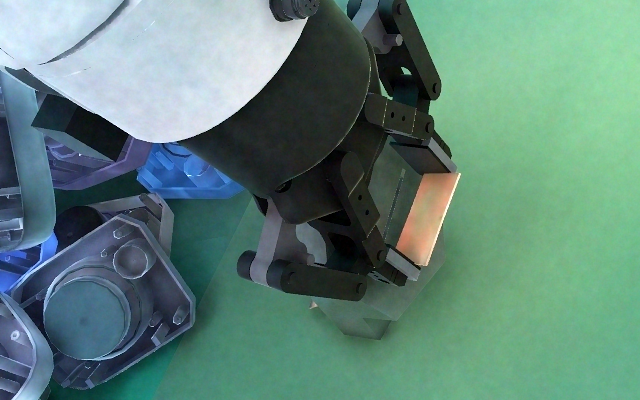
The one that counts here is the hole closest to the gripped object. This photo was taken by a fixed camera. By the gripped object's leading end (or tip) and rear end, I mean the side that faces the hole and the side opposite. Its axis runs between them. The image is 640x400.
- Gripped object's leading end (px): (408, 215)
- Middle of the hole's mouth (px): (389, 220)
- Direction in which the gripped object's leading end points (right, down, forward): [-0.58, 0.00, 0.82]
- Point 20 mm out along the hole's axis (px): (418, 218)
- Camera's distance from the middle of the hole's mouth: 36.1 cm
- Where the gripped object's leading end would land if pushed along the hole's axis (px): (393, 216)
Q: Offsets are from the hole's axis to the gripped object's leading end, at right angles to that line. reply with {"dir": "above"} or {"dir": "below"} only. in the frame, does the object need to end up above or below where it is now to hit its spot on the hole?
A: {"dir": "below"}
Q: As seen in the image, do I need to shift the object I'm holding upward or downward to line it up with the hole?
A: downward
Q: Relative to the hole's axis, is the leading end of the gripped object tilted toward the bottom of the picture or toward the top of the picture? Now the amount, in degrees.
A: 3° up
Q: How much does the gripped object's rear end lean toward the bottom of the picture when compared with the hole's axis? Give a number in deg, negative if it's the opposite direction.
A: 3
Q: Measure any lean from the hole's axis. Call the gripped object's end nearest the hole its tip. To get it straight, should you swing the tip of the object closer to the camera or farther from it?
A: closer
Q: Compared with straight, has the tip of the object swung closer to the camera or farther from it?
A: farther
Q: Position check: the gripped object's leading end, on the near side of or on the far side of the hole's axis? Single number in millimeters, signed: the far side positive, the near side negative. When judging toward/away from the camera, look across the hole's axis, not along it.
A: 3.8
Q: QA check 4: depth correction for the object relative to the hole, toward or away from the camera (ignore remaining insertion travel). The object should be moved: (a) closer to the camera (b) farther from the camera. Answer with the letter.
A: a
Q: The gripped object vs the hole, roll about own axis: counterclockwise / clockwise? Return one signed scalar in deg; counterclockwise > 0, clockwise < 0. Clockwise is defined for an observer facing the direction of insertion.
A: -1
